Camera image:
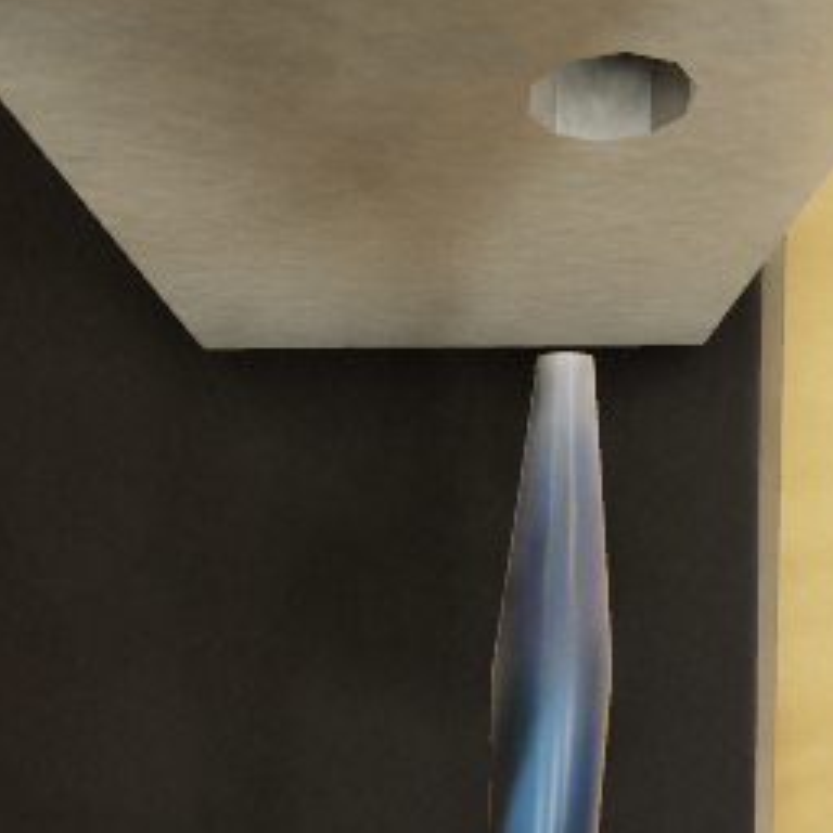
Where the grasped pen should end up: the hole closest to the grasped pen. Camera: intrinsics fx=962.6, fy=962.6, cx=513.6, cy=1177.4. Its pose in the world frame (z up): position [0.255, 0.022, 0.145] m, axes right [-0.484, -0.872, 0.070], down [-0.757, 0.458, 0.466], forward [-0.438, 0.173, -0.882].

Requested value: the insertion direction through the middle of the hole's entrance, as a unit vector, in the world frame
[0.88, -0.47, 0.00]

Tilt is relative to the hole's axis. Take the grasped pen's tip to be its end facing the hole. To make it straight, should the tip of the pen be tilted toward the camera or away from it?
The tip should be tilted 5° away from the camera.

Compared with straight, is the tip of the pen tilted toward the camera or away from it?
The tip is tilted 5° toward the camera.

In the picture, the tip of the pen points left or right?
right

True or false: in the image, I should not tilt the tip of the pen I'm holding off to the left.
False

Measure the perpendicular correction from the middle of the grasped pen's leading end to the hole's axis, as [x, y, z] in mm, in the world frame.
[-1.4, -2.5, 0.4]
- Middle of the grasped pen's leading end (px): (564, 356)
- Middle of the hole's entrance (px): (611, 100)
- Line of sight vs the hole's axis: 70 degrees

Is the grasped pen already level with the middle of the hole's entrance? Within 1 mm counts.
No
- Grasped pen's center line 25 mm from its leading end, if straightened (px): (562, 743)
